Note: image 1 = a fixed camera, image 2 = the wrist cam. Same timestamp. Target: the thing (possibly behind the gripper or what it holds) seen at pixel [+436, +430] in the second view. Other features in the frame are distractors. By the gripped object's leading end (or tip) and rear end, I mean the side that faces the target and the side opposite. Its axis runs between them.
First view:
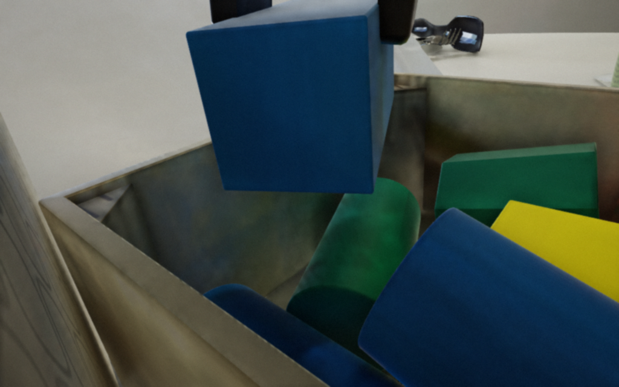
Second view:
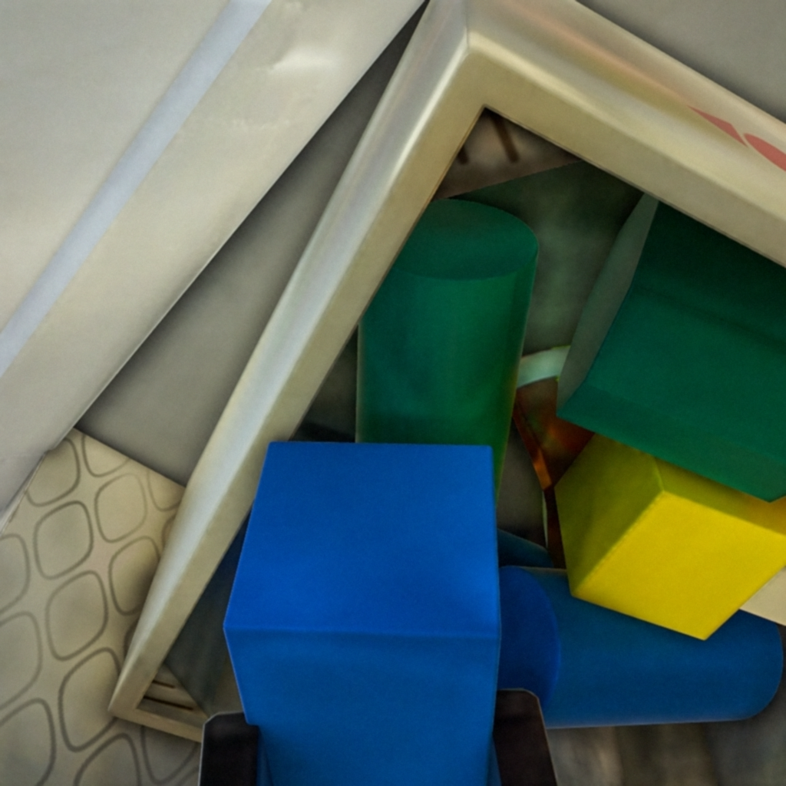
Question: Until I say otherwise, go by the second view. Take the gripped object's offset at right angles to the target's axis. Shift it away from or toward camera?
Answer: Toward
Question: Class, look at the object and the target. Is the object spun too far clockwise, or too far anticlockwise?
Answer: anticlockwise
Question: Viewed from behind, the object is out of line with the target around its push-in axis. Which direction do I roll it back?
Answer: Clockwise
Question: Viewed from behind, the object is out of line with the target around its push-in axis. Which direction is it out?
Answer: Counterclockwise
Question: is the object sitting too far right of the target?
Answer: no
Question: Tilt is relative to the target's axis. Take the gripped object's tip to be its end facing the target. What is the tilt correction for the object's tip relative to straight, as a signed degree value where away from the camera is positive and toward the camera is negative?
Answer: +2°
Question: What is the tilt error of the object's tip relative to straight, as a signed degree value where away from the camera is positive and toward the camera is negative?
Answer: -2°
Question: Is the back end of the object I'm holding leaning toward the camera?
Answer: No.
